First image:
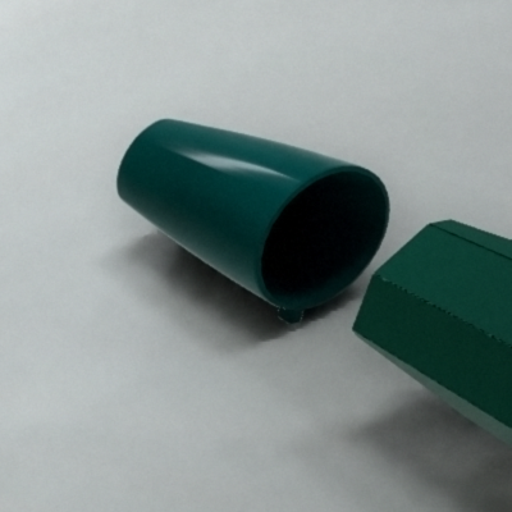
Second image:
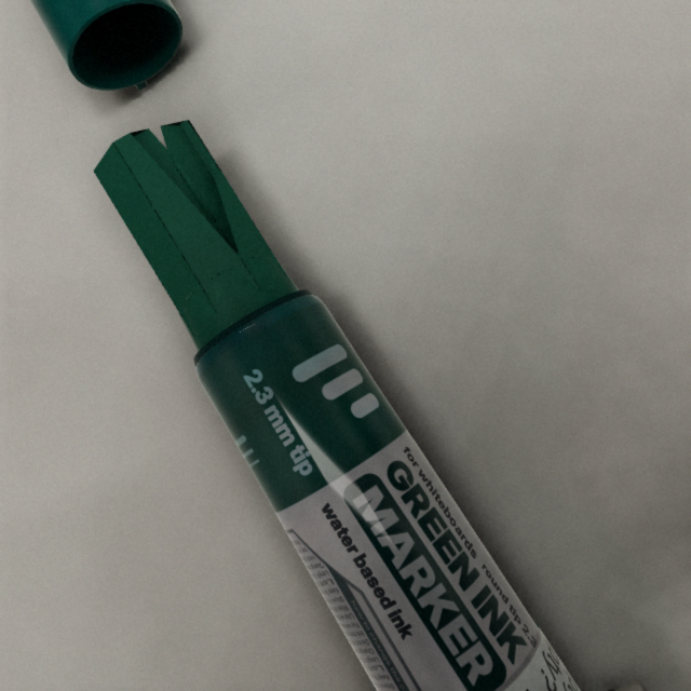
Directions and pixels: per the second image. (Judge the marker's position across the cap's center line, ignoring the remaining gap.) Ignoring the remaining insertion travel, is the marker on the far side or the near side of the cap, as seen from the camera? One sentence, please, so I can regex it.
It is on the near side.
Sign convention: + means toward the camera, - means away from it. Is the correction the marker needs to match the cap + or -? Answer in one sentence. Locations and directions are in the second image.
The correction is -.
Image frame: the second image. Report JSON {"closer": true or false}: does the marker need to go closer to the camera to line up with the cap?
{"closer": false}
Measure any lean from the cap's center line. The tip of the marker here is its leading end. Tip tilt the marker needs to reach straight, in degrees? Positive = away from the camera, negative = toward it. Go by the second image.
+3°
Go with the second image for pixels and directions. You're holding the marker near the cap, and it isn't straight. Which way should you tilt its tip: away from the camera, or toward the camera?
away
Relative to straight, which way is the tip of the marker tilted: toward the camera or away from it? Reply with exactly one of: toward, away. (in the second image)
toward
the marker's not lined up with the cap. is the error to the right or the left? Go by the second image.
to the left
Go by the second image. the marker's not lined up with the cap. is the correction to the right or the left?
to the right
